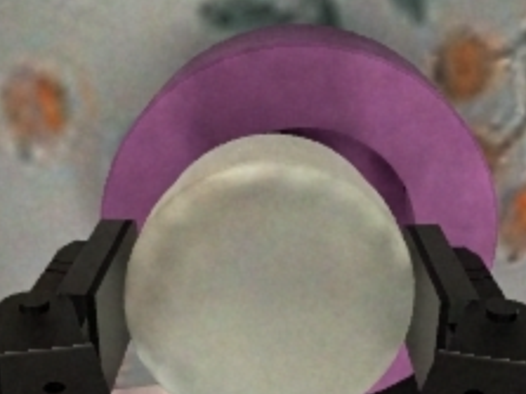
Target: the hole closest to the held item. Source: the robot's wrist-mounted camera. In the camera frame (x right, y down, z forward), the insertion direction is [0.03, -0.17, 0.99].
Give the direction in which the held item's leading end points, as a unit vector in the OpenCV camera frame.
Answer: [0.02, -0.15, 0.99]
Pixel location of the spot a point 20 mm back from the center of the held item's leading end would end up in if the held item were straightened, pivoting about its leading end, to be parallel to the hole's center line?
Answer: (266, 288)
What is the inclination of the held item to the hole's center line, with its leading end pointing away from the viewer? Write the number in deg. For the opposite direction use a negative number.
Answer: 1.3
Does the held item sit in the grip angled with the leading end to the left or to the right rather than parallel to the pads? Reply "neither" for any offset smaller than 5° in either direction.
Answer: neither
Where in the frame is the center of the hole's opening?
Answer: (299, 243)
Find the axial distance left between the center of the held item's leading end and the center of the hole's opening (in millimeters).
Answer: 21.0
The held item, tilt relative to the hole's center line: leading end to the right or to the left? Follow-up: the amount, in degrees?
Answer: 0.5° left
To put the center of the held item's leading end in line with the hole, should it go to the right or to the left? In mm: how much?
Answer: 7.1 mm right
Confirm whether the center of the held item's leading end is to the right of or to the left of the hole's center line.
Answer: Left
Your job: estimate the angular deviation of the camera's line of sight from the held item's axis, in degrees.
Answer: 22.9
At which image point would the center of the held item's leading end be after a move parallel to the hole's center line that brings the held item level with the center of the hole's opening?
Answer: (271, 212)
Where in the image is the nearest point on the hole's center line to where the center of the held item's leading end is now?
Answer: (300, 281)
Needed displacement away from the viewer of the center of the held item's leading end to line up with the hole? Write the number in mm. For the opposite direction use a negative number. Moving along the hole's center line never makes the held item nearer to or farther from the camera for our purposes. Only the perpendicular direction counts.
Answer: 8.3
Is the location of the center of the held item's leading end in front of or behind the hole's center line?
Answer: In front
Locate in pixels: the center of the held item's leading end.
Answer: (269, 247)
